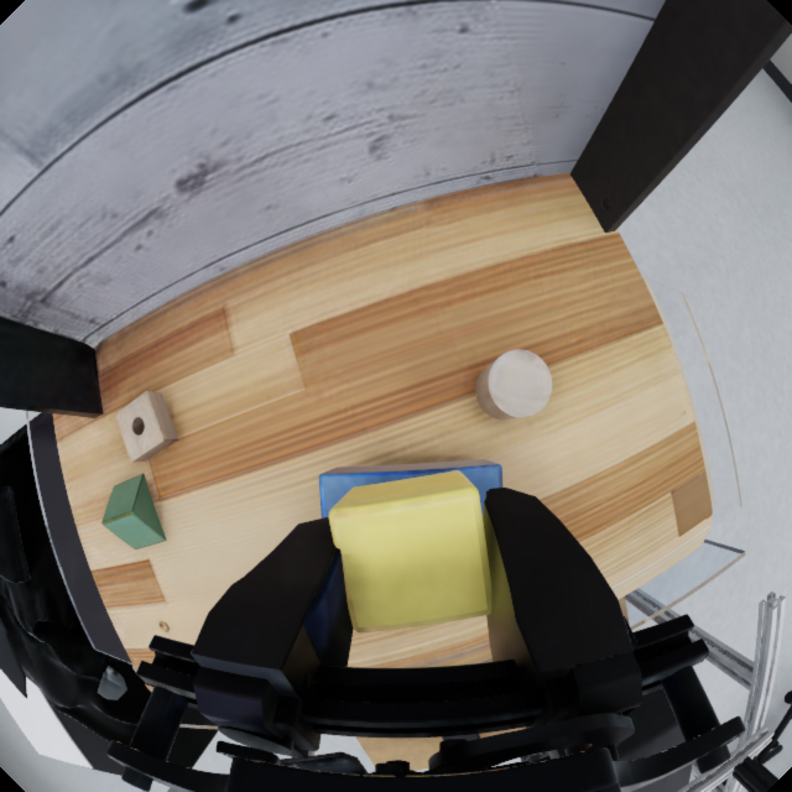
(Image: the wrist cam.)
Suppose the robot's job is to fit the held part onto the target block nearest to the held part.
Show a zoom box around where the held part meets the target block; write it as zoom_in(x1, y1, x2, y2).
zoom_in(240, 300, 600, 660)
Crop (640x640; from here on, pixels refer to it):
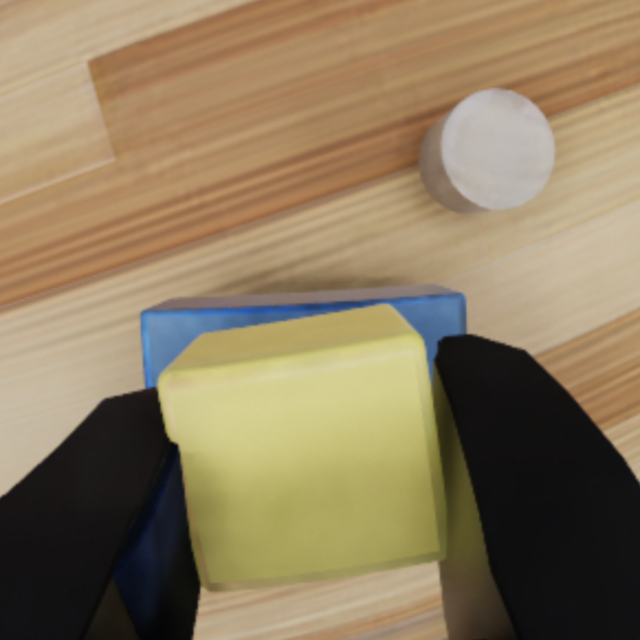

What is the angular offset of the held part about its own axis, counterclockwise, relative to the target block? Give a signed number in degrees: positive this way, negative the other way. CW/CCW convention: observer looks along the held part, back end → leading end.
6

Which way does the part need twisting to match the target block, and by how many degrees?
Clockwise, 6°

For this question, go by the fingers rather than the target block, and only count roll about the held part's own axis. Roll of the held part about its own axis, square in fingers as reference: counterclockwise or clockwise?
Counterclockwise

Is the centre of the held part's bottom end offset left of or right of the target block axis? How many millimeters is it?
0.4 mm right

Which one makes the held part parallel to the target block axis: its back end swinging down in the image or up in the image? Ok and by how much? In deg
1° up

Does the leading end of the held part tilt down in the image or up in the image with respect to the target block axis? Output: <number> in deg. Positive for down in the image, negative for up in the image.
-1
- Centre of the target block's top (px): x=306, y=381
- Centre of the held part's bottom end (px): x=309, y=408
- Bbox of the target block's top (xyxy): [137, 291, 471, 458]
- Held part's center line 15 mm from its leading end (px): x=308, y=438
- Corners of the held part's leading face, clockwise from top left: x=197, y=333, x=391, y=301, x=417, y=475, x=230, y=503
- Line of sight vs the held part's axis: 16°
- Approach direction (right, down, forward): [0.04, 0.10, 0.99]
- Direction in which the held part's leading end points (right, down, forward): [0.05, 0.08, 1.00]
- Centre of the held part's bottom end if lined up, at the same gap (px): x=306, y=405
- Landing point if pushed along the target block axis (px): x=308, y=383
